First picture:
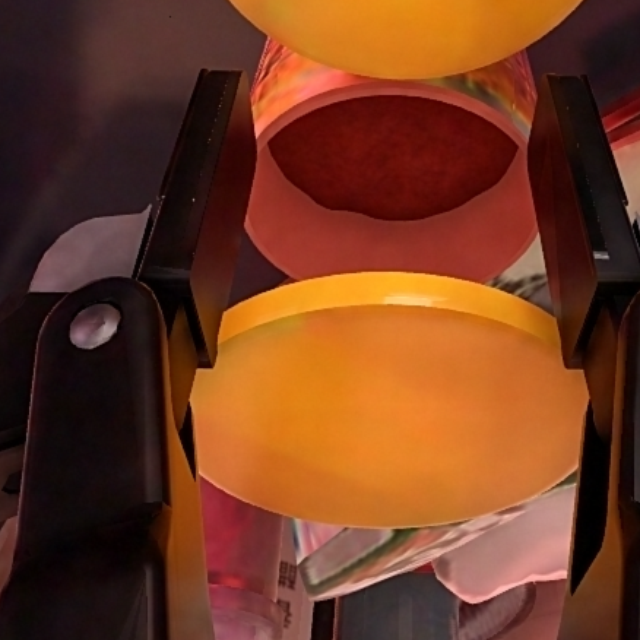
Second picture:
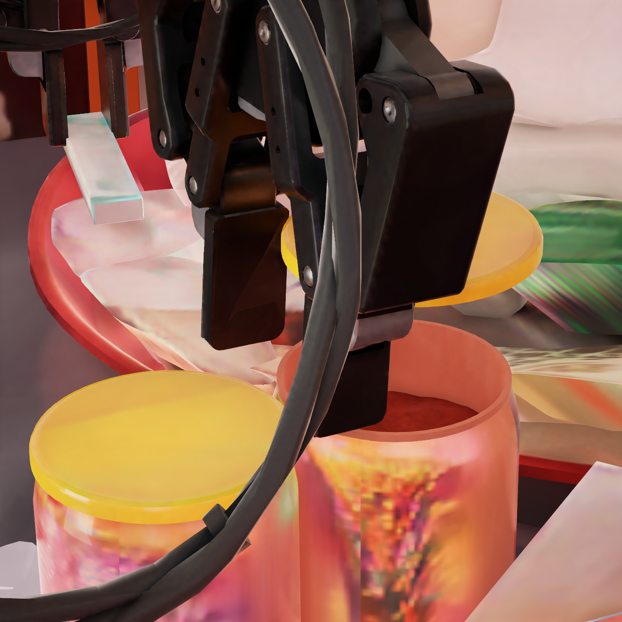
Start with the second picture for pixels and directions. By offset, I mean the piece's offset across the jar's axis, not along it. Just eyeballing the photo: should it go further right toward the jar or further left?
It should go further left.
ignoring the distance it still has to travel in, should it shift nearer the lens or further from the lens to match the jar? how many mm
nearer the lens, 2.3 mm
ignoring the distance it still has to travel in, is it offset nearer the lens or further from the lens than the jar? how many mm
further from the lens, 2.3 mm
